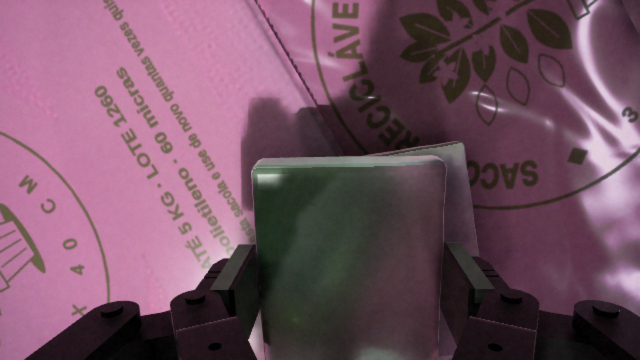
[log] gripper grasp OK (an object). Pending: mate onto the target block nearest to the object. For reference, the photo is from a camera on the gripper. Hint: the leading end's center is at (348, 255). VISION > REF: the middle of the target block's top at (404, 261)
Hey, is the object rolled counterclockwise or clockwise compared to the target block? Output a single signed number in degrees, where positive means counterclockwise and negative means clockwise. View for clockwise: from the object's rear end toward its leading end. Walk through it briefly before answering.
Across its leading end, its midline runs from (264, 256) to (434, 254)
Matched to the target block, that would run from (265, 267) to (434, 243)
So it's rolled about 8° clockwise
Answer: -8

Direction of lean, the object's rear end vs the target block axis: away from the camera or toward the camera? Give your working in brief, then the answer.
If it were straight, the object would be seen about 15° from end-on
It's seen about 24° from end-on
Its rear end leans 24 - 15 = 9° away from the camera, so its leading end points toward the camera
Answer: Away

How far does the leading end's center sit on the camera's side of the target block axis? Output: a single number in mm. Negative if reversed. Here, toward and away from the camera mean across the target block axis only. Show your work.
Leading end at (348, 255), target block at (404, 261)
Gap along the axis ≈ 8.0 mm
Pushed straight on, it lands at (348, 249)
Its miss has a component of 25.3 px toward the camera
Scale that way ≈ 2.65 px/mm
Offset = 25.3 / 2.65 = 9.5 mm
Answer: 9.5
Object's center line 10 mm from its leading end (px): (349, 268)
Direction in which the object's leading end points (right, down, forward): [0.05, -0.25, 0.97]
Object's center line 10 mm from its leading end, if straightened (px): (348, 263)
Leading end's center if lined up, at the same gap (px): (407, 267)
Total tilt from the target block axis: 9 degrees
